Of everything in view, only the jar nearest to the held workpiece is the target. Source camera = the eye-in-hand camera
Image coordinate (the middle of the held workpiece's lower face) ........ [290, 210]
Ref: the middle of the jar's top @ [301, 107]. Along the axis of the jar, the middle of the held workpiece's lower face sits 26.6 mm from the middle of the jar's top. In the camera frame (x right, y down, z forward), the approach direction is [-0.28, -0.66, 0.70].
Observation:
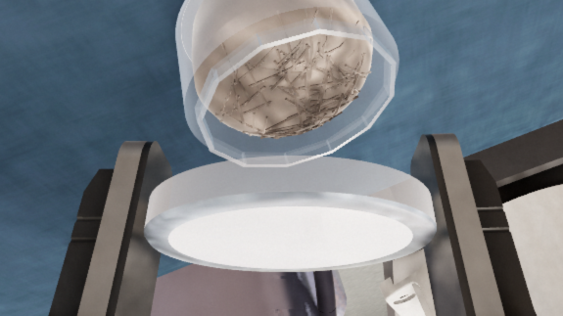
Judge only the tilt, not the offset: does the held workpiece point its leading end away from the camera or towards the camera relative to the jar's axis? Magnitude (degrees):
Towards, 8°
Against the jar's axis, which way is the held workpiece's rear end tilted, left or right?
Left
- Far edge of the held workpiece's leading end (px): [310, 243]
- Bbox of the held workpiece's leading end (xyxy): [149, 155, 430, 244]
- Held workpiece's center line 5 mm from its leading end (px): [290, 233]
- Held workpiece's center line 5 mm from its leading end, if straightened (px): [296, 231]
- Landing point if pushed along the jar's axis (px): [263, 117]
